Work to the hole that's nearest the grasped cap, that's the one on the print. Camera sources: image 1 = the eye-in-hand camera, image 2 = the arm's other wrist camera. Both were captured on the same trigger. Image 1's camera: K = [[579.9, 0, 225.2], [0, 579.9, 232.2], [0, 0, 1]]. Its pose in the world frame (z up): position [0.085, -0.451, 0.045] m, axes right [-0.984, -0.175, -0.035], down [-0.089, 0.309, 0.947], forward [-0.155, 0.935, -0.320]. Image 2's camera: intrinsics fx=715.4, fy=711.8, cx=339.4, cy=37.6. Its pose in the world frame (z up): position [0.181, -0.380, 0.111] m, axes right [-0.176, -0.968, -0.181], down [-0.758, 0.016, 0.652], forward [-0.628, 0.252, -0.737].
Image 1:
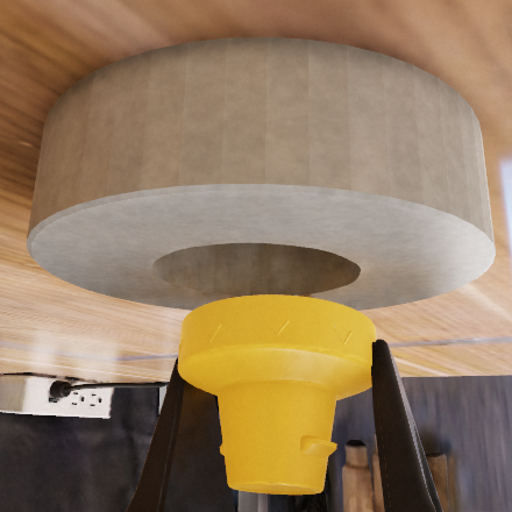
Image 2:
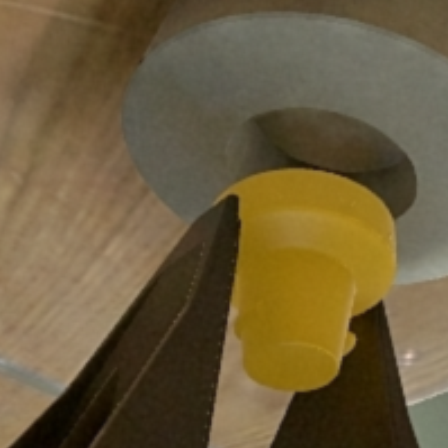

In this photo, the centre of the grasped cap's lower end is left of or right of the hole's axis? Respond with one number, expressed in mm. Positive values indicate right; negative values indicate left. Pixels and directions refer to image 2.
-0.9
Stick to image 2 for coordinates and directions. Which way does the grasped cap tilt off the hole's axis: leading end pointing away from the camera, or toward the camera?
Away
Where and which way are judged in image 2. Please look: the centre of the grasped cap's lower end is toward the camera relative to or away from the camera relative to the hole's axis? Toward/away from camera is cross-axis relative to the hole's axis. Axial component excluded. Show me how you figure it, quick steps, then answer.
Image 2: leading end at [301, 232], hole at [320, 174]
Image 1: leading end at [277, 331], hole at [255, 274]
Let g be the gap along the axis, d the offset away from image 2's camera, and s the offset to the right in image 2
s ≈ -0.9 mm
In image 2 it looks 12.9 mm out along the axis: 0.8 g + 0.6 d = 12.9
In image 1 it looks 4.8 mm across the axis (right is positive): 0.84 d + 0.54 s = 4.8
Solving: g = 11.4 mm, d = 6.3 mm
Final answer: Away
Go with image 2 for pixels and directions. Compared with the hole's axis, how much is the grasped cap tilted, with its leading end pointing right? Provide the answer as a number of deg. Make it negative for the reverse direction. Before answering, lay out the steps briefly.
Leading end at [301, 232]
30 mm back along its center line: [290, 365]
If it were straight, that would be at [265, 369]
The difference has a component of 23.4 px right
At about 5.42 px/mm, that's 23.4 / 5.42 = 4.3 mm
Its tail end leans asin(4.3 / 30) = 8° that way, so its leading end points left
Final answer: -8
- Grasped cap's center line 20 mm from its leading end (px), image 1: [276, 430]
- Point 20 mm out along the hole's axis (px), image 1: [253, 371]
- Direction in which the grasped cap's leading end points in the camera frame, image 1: [0.06, -0.87, 0.48]
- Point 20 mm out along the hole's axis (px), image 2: [300, 253]
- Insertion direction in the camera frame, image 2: [0.18, -0.65, 0.74]
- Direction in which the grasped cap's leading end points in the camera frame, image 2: [0.02, -0.60, 0.80]
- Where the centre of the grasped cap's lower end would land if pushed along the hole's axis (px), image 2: [312, 190]
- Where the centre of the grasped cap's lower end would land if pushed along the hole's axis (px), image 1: [277, 279]
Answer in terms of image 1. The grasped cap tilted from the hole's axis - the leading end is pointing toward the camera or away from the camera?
Away
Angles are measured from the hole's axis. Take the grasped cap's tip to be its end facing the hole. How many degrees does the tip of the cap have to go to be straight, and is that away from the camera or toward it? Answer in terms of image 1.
10°, toward the camera
